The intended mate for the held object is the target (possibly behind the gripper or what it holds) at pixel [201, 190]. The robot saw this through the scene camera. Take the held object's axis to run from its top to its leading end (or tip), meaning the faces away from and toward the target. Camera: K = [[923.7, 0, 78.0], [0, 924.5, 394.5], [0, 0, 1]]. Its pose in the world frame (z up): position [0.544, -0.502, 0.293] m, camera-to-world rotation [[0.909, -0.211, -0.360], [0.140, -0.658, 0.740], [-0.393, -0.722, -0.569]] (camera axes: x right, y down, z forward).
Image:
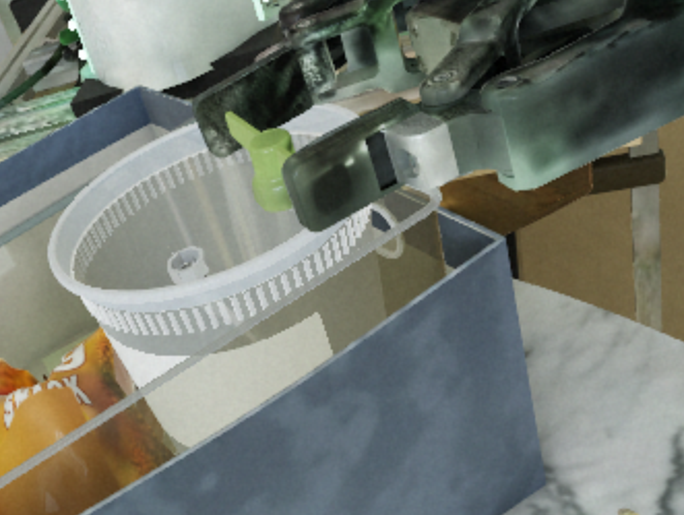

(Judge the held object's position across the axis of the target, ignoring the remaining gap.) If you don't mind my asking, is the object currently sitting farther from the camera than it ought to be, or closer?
closer
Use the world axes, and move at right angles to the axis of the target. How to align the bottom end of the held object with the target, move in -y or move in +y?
+y
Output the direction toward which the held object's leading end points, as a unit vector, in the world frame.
[-0.03, 0.02, -1.00]
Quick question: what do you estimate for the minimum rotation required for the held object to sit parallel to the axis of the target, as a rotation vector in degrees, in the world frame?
[-1, -2, 0]
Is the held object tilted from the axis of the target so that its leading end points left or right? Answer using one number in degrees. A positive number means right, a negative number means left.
-1
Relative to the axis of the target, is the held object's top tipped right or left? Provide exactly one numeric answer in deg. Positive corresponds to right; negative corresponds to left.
1
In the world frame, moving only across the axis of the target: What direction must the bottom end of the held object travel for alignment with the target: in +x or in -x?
-x
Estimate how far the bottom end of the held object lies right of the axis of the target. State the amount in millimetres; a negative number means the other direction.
24.4
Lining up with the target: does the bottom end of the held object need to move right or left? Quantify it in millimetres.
24.4 mm left
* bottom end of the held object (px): (285, 199)
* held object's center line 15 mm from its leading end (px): (273, 158)
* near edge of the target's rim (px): (223, 271)
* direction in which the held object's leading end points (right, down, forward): [0.37, 0.72, 0.59]
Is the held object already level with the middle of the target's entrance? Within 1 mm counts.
yes
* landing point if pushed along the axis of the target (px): (285, 200)
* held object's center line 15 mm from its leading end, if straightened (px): (272, 158)
